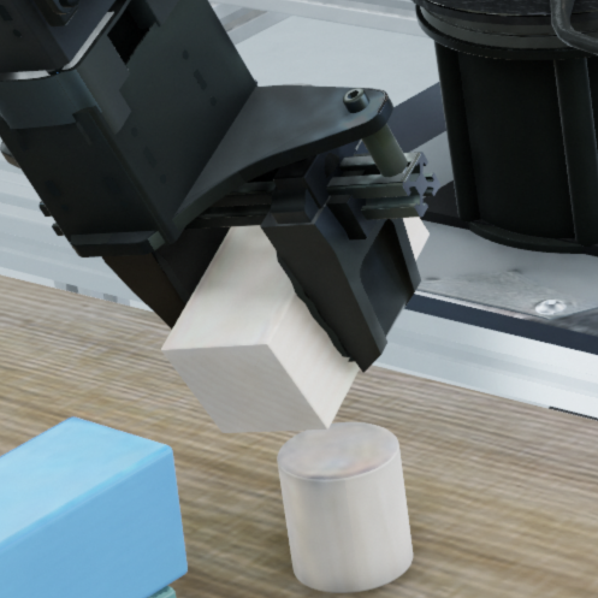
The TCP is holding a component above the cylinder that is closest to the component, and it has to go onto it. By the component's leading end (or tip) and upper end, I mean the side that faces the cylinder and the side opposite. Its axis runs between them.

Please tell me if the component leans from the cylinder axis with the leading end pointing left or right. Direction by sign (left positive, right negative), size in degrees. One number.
-21

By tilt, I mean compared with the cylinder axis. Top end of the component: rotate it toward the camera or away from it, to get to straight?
Away

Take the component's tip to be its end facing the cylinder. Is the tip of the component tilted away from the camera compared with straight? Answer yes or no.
yes
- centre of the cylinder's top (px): (337, 449)
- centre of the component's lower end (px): (327, 333)
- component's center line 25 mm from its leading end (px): (277, 257)
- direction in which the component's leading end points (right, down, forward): [0.46, 0.68, 0.57]
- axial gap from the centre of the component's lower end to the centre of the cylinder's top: 31 mm
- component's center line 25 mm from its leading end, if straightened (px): (314, 234)
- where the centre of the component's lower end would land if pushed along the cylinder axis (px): (343, 451)
